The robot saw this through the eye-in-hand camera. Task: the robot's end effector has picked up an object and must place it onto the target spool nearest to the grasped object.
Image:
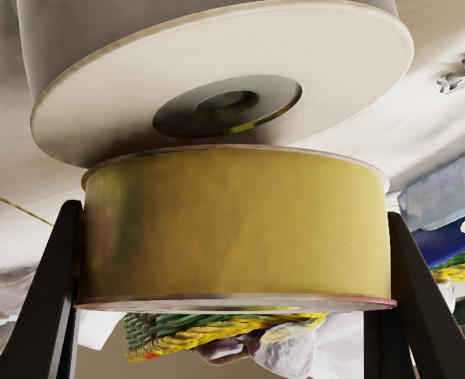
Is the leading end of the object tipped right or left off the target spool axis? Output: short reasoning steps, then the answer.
Leading end at (236, 190)
20 mm back along its center line: (235, 278)
If it were straight, that would be at (256, 276)
The difference has a component of 20.4 px left
At about 4.5 px/mm, that's 20.4 / 4.5 = 4.5 mm
Its rear end leans asin(4.5 / 20) = 13° that way, so its leading end points right
Answer: Right
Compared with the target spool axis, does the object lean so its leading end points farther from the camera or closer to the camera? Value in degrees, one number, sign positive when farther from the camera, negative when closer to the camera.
1
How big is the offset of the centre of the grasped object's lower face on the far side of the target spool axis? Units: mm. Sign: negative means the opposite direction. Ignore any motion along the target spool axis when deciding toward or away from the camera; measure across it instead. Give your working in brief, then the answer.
Leading end at (236, 190), target spool at (228, 110)
Gap along the axis ≈ 8.4 mm
Pushed straight on, it lands at (228, 156)
Its miss has a component of 44.8 px farther from the camera
Scale that way ≈ 1.49 px/mm
Offset = 44.8 / 1.49 = 30.1 mm
Answer: 30.1
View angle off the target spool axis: 70 deg
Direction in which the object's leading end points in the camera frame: [0.00, -0.97, 0.24]
